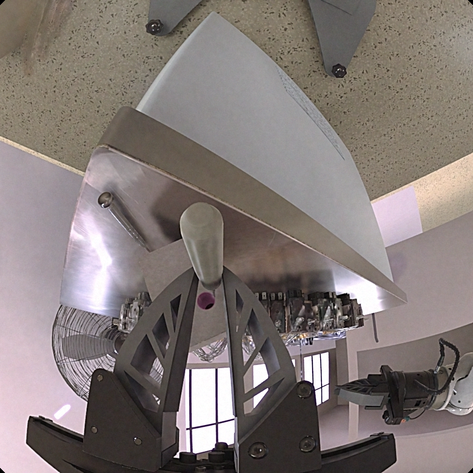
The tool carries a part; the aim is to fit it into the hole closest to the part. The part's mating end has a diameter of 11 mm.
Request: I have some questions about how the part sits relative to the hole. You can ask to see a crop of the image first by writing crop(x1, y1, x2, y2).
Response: crop(160, 250, 260, 350)
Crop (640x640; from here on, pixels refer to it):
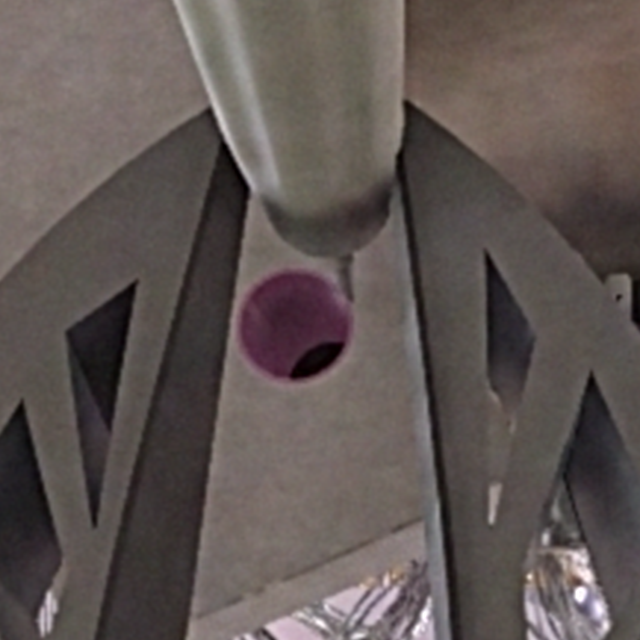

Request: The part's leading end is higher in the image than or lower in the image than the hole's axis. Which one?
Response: Higher

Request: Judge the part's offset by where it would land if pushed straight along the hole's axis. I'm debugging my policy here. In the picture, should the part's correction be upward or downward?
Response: Downward

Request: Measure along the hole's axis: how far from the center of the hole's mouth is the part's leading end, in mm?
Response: Hard to tell from nearly end-on: probably 0 to 6 mm. A look from the side would settle it.

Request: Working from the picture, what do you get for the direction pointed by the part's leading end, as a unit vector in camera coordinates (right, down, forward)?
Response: [-0.05, 0.48, 0.88]

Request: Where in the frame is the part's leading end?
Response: [347, 298]

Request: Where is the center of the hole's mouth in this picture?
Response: [294, 325]

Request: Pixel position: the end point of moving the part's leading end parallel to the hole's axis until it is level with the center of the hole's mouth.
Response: [348, 301]

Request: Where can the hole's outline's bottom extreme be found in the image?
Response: [292, 379]

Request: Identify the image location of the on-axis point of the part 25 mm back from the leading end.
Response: [335, 234]

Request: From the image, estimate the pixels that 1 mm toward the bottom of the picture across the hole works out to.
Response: 9.0

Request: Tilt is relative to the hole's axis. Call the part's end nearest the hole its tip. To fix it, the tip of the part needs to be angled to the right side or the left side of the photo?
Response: It needs to be angled to the right side.

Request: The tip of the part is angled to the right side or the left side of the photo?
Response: It is angled to the left side.

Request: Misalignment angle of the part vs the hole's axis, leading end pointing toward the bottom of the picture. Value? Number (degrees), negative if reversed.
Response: 1

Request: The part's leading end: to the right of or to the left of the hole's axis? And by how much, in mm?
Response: Right, 5.8 mm

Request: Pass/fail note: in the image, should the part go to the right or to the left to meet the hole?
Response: To the left
